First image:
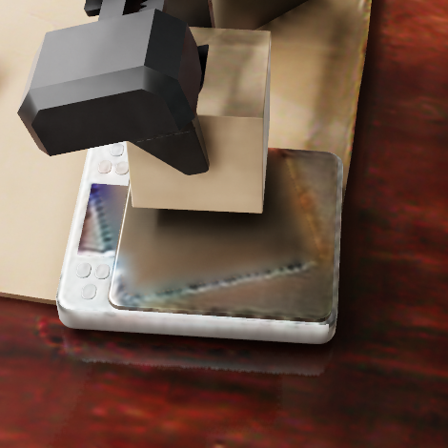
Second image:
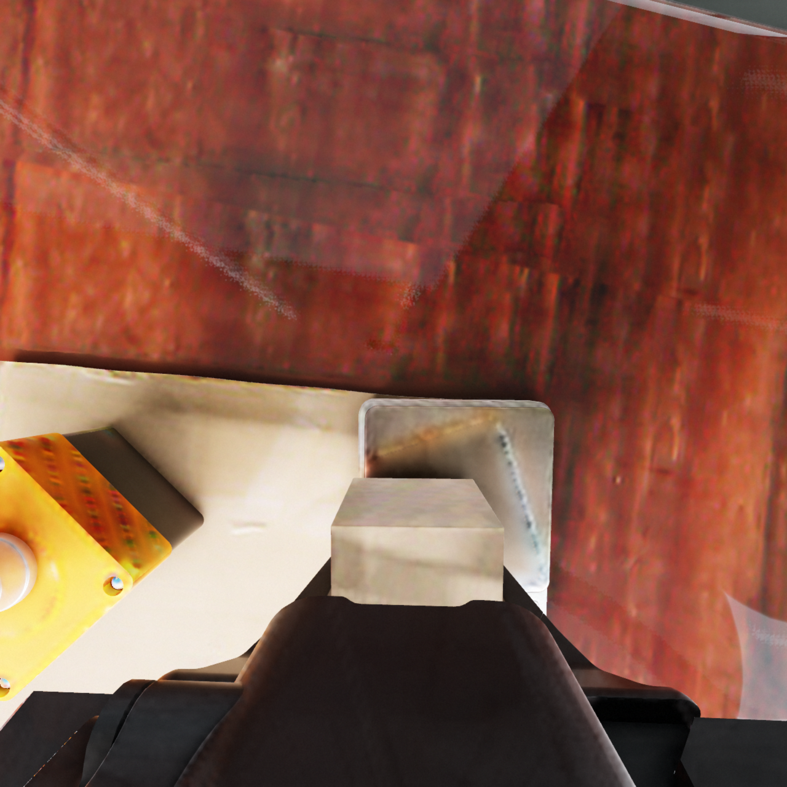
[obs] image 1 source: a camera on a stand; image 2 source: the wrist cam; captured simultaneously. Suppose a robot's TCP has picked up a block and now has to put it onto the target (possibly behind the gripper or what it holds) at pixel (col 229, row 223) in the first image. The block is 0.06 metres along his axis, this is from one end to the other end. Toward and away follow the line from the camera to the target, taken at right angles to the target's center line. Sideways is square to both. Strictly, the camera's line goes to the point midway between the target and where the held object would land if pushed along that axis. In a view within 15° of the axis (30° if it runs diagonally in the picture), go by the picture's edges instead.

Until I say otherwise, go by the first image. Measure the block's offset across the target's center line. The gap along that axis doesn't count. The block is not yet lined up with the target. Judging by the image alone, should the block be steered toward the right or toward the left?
Toward the right
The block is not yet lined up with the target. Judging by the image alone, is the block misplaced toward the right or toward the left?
Toward the left
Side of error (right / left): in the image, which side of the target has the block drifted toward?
Left
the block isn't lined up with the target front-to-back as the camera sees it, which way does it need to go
forward, toward the camera
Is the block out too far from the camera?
Yes
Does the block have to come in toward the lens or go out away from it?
in
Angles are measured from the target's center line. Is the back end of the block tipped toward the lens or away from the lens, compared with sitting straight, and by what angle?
Away from the lens, 4°
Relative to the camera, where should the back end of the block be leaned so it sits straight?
Toward the camera
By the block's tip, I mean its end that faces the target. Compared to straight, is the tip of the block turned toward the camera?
Yes
